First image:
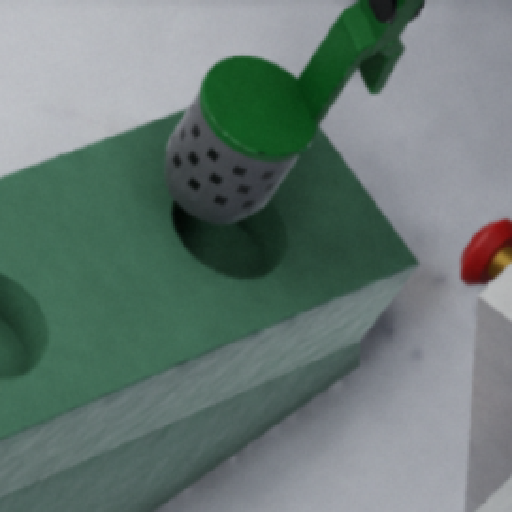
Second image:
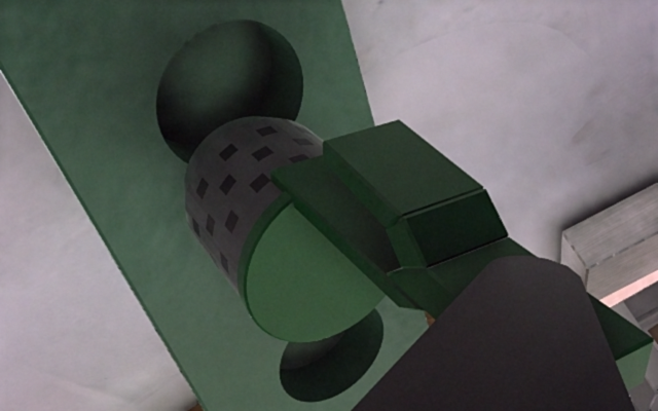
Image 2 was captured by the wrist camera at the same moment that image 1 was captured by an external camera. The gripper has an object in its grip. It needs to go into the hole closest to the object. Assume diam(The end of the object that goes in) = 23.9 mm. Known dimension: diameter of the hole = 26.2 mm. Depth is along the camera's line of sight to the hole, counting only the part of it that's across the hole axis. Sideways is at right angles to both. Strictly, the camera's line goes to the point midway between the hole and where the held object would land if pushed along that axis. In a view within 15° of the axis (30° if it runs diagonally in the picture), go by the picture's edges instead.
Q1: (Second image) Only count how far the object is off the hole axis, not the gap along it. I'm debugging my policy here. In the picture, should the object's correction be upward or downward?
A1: Upward

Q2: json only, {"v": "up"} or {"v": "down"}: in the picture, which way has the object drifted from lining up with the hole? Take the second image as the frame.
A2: {"v": "down"}
